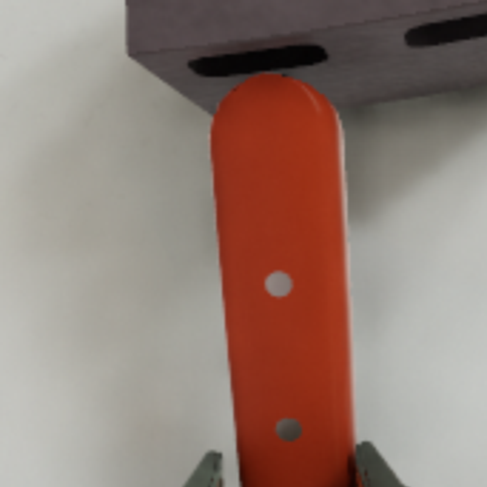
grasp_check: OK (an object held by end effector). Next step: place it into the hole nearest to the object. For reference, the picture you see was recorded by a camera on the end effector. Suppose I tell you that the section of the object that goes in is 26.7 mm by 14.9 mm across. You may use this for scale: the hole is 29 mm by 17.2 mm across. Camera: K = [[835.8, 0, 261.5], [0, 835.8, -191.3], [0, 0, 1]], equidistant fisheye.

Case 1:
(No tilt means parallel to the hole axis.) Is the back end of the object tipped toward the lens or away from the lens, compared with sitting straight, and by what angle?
Away from the lens, 6.2°

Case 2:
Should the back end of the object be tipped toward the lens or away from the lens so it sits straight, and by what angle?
Toward the lens, 6.2°

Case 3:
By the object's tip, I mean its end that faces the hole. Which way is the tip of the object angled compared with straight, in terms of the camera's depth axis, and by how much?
Toward the camera, 6.2°

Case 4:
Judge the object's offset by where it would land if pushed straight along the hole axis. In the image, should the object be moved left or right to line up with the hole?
Left

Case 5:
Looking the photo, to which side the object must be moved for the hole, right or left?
Left
